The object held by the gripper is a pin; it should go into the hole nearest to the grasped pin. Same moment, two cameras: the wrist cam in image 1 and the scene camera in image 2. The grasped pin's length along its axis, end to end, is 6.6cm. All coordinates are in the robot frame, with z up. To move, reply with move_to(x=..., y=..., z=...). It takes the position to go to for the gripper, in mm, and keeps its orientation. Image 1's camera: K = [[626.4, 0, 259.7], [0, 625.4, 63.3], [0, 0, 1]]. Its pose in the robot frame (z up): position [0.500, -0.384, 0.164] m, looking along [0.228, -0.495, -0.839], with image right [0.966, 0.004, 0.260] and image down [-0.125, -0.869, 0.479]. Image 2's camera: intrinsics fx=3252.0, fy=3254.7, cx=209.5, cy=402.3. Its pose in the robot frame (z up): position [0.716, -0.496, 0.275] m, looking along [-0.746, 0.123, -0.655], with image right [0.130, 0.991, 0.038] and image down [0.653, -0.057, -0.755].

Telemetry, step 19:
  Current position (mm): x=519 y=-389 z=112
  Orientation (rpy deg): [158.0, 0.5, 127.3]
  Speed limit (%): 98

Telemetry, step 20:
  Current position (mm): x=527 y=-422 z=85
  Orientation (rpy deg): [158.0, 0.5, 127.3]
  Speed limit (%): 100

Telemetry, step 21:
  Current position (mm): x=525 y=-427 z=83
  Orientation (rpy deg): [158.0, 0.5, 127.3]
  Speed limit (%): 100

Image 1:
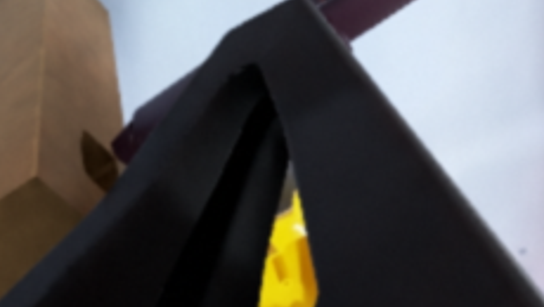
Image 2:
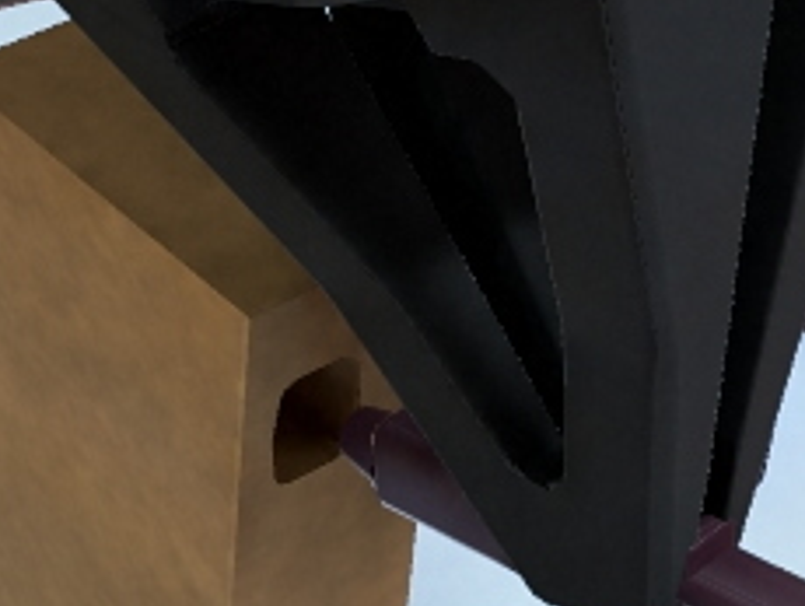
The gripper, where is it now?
x=525 y=-427 z=83
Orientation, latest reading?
[158.0, 0.5, 127.3]
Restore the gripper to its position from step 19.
move_to(x=519, y=-389, z=112)
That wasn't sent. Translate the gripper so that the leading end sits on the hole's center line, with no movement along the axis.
move_to(x=525, y=-428, z=81)
